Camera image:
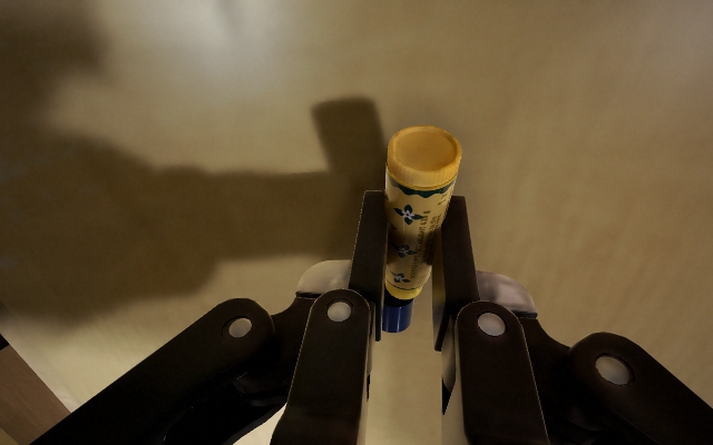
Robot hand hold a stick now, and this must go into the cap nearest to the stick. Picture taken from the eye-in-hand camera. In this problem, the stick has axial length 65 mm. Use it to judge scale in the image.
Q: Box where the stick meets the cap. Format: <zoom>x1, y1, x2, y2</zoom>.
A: <zoom>300, 130, 500, 330</zoom>
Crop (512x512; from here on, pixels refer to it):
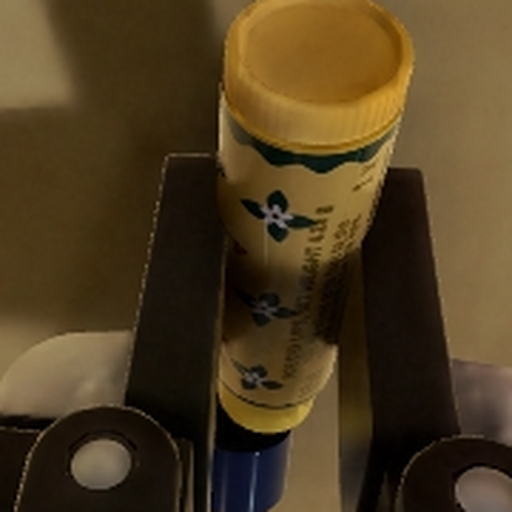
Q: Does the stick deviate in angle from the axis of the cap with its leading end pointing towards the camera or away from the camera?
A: away
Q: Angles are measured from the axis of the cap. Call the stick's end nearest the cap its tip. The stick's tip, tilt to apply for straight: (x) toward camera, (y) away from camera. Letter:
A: x
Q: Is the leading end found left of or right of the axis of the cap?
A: right
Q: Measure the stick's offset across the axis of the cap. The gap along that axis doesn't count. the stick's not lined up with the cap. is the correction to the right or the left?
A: to the left
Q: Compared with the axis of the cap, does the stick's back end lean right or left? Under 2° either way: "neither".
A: neither
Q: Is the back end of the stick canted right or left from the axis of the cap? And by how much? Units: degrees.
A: right, 1°
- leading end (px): (265, 393)
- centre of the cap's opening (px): (239, 412)
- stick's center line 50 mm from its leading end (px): (300, 162)
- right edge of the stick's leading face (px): (312, 398)
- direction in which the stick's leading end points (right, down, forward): [0.04, 0.59, 0.80]
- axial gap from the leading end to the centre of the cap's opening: 4.3 mm
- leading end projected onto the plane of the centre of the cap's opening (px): (263, 415)
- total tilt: 20°
